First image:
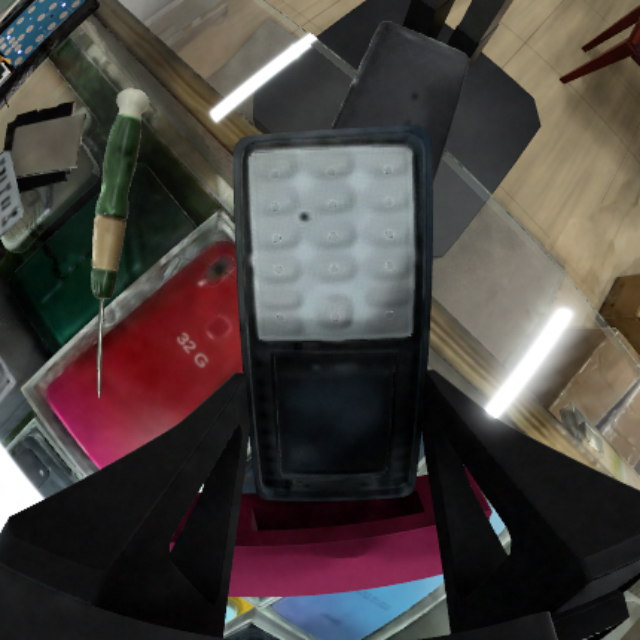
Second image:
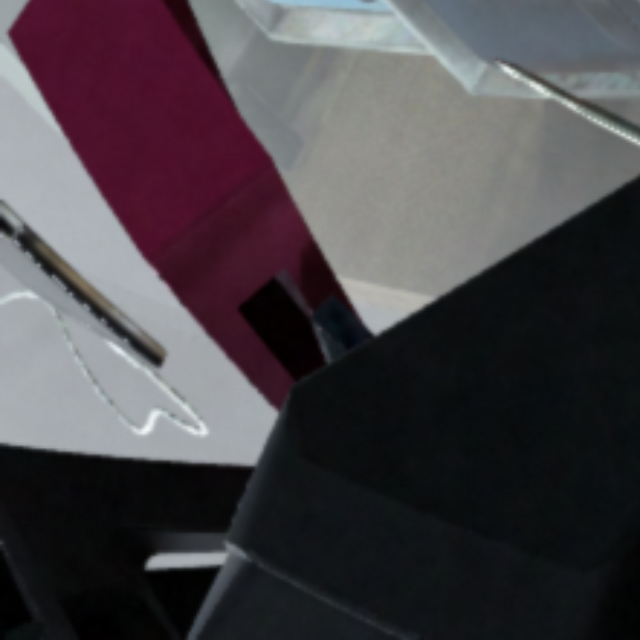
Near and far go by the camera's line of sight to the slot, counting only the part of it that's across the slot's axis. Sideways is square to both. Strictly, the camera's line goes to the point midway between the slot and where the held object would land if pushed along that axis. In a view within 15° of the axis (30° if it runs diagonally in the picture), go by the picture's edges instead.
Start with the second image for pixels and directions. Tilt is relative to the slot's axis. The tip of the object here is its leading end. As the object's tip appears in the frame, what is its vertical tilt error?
Tip tilted down

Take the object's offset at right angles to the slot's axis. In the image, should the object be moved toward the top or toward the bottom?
Bottom

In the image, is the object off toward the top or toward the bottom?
Top

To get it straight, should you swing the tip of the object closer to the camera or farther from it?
farther
